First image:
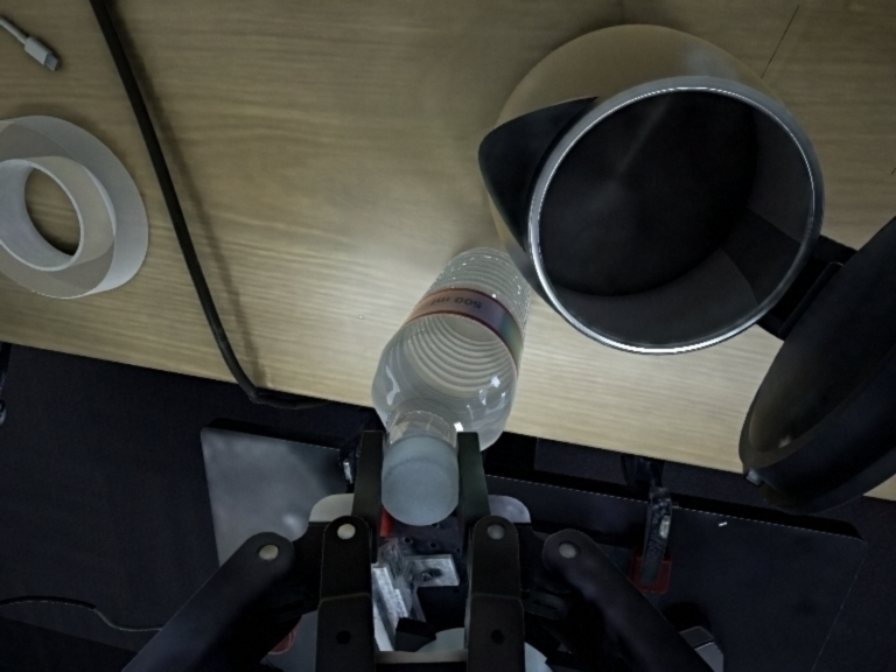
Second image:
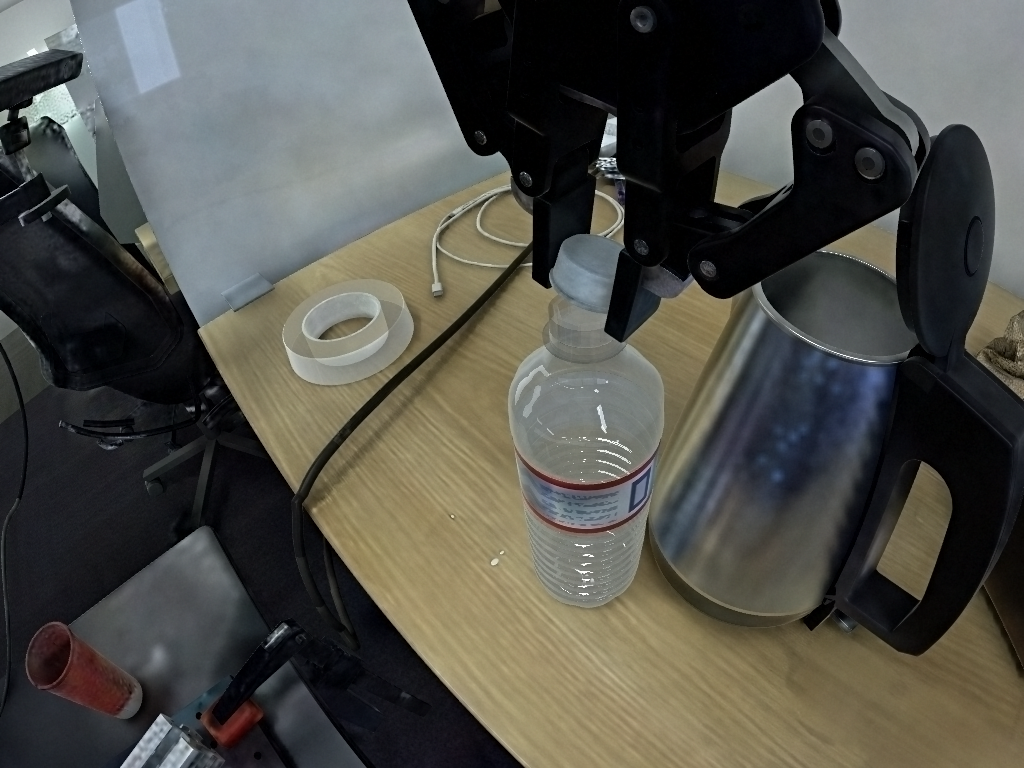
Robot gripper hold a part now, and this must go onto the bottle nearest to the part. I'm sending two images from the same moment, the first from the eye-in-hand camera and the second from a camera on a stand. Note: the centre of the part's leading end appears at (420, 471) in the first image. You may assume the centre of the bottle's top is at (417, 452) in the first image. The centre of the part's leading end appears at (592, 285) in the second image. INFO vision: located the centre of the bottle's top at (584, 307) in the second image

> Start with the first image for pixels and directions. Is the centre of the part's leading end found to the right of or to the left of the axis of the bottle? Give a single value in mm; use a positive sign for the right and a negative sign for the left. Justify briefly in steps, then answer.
Leading end at (420, 471), bottle at (417, 452)
Gap along the axis ≈ 10.3 mm
Pushed straight on, it lands at (427, 453)
Its miss has a component of 9.9 px to the right
Scale that way ≈ 2.8 px/mm
Offset = 9.9 / 2.8 = 3.5 mm
=> 3.5

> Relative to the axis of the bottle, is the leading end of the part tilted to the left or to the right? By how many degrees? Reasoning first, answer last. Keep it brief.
Leading end at (420, 471)
10 mm back along its center line: (420, 486)
If it were straight, that would be at (413, 490)
The difference has a component of 5.4 px to the right
At about 3.11 px/mm, that's 5.4 / 3.11 = 1.7 mm
Its back end leans asin(1.7 / 10) = 10° that way, so its leading end points to the left
=> Left, 10 degrees

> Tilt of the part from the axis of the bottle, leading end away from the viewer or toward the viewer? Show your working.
Leading end at (420, 471)
10 mm back along its center line: (420, 486)
If it were straight, that would be at (413, 490)
The difference has a component of 5.6 px toward the viewer
At about 2.42 px/mm, that's 5.6 / 2.42 = 2.3 mm
Its back end leans asin(2.3 / 10) = 13° that way, so its leading end points away from the viewer
=> Away

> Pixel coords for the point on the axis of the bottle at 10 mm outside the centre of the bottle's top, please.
(410, 469)

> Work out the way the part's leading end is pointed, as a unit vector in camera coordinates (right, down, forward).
[-0.05, -0.24, 0.97]

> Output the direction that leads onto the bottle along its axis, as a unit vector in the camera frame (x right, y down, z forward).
[0.19, -0.38, 0.90]

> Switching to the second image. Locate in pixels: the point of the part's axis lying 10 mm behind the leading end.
(601, 260)

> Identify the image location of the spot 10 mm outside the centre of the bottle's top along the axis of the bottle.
(584, 282)

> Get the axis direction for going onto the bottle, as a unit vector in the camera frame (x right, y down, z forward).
[0.11, 0.72, 0.69]

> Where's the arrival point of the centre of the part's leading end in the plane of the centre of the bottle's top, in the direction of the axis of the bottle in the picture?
(592, 311)

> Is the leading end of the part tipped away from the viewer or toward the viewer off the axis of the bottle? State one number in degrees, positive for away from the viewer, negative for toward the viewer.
1
